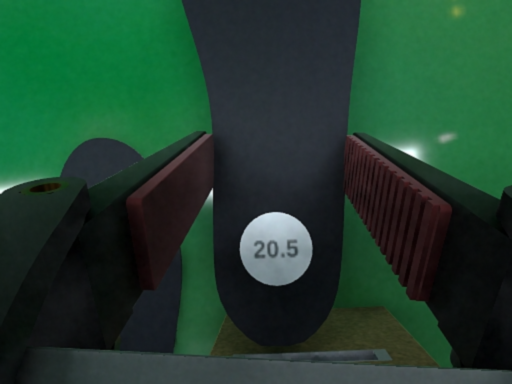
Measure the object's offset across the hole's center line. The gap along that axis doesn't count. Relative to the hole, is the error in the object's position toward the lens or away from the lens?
Away from the lens
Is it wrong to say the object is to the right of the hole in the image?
Yes
